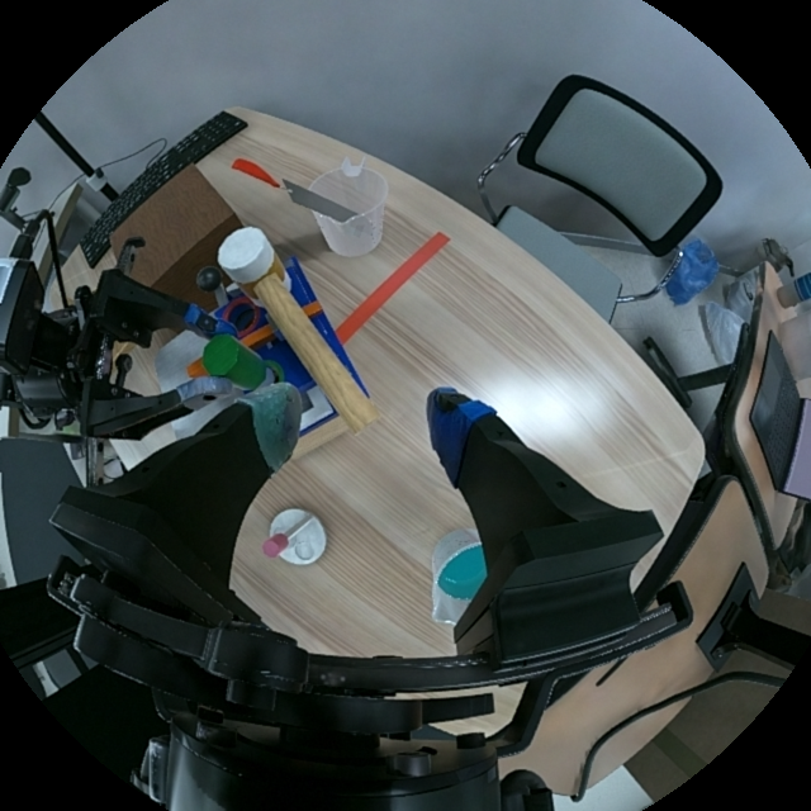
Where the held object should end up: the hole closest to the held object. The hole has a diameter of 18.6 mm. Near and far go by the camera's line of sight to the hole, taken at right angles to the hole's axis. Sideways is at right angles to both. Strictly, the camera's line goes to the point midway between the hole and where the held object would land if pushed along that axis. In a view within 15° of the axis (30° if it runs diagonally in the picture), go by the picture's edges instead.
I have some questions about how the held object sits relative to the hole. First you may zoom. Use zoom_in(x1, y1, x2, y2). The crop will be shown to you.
zoom_in(200, 310, 330, 440)
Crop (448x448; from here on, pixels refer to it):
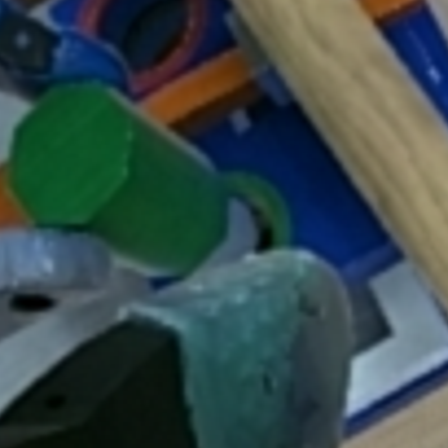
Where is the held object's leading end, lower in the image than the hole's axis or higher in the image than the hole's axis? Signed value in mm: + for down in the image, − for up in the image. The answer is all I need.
1.3
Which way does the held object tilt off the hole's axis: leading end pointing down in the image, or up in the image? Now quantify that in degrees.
0°
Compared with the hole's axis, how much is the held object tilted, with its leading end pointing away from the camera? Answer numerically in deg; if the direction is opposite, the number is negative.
-1
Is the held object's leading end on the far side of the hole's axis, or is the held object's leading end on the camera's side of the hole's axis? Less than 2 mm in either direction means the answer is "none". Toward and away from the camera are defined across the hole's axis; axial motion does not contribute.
none
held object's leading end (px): (225, 242)
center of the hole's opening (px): (229, 237)
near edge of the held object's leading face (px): (254, 258)
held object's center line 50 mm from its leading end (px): (107, 176)
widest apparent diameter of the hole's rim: 99 px
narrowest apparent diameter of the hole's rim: 85 px
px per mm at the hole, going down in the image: 5.0
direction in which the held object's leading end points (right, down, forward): [-0.02, 0.14, 0.99]
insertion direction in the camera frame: [-0.03, 0.13, 0.99]
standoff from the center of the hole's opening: 2.5 mm
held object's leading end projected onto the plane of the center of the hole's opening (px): (229, 245)
